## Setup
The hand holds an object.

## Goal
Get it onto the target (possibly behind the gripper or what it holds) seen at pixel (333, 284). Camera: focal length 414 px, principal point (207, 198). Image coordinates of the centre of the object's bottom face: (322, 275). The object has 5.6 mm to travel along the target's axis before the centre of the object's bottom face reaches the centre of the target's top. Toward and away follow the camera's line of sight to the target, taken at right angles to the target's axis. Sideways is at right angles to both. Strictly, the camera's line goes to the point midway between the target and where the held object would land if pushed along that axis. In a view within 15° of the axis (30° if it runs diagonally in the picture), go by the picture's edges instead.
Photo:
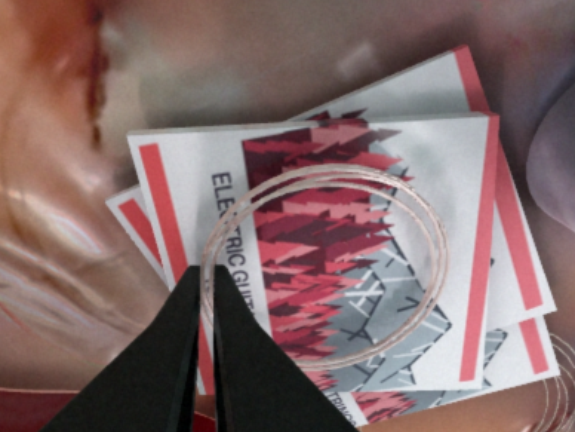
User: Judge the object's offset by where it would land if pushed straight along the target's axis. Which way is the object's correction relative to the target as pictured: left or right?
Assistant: Right
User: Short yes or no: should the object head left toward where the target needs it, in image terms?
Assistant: No
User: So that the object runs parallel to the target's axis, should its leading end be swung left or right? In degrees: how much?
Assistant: left, 1 degree
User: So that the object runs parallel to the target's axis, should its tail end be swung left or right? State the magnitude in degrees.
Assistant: right, 1 degree
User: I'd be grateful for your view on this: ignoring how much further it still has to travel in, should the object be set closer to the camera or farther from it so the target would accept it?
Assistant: farther
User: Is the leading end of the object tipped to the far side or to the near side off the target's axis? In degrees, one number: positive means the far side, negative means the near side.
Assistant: 1
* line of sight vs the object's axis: 39 degrees
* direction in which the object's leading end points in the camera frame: [0.02, -0.44, 0.90]
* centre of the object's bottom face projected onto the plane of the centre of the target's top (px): (317, 264)
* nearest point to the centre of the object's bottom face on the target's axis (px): (338, 296)
